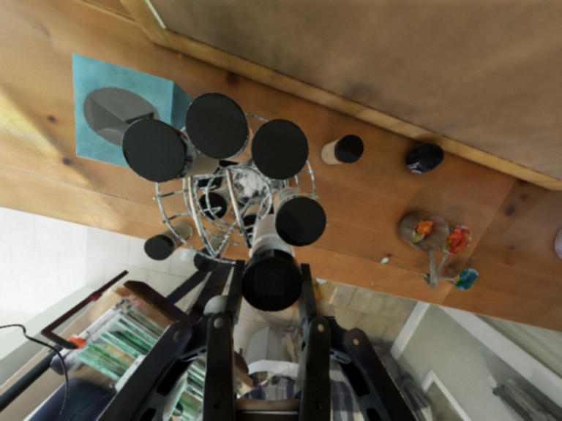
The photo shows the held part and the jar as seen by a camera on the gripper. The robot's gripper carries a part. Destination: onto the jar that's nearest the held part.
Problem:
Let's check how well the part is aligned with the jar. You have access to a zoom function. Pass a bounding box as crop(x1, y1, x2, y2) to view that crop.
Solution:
crop(230, 210, 330, 310)
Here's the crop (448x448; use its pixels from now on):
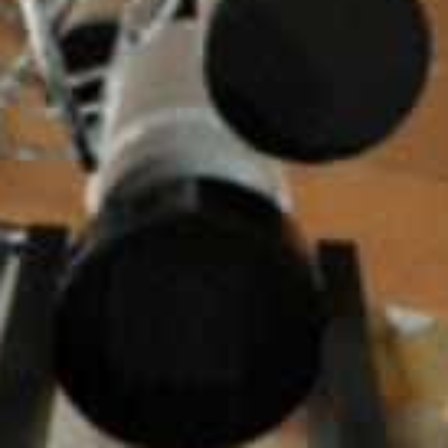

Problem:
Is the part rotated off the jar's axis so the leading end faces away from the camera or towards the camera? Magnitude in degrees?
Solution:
1 degree away

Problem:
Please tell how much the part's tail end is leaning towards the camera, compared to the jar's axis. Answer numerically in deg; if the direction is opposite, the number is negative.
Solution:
1

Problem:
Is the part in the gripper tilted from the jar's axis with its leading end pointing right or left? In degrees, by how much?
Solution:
1 degree right

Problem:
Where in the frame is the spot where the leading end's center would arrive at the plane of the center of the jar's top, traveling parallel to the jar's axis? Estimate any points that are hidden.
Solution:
[188, 228]

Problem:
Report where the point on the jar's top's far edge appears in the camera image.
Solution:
[191, 324]

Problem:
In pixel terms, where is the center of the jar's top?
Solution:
[189, 236]

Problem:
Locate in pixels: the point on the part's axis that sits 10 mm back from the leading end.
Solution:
[190, 330]

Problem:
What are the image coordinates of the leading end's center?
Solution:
[190, 293]

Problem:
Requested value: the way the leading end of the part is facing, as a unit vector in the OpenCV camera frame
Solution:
[-0.05, -0.22, 0.97]

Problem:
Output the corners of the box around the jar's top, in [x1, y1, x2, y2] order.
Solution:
[87, 143, 289, 324]
